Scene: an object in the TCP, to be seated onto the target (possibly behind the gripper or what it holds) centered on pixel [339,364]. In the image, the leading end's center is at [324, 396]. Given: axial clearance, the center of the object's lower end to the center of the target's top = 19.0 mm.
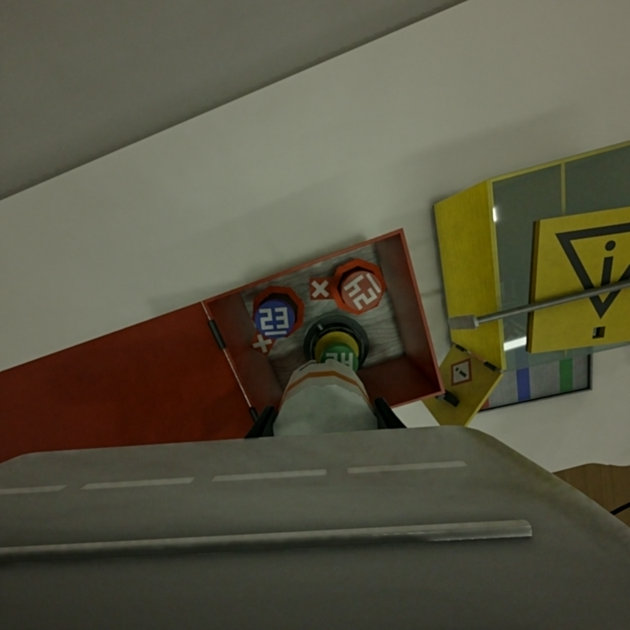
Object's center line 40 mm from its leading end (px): [325, 426]
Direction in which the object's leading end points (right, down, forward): [0.03, -0.13, 0.99]
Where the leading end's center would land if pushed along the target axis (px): [323, 384]

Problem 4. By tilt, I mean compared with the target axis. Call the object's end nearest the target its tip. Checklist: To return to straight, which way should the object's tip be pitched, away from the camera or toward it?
The tip should be pitched 6° toward the camera.

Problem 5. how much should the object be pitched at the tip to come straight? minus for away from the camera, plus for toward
+6°

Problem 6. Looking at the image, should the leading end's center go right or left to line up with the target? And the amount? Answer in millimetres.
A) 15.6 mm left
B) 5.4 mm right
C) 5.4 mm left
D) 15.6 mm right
D

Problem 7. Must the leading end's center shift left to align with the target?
No

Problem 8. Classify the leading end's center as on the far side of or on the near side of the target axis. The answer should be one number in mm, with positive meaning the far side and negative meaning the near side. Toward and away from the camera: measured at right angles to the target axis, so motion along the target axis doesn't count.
17.6

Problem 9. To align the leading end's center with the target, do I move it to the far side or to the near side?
Near side

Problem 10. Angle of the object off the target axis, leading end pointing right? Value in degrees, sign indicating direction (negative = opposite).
0
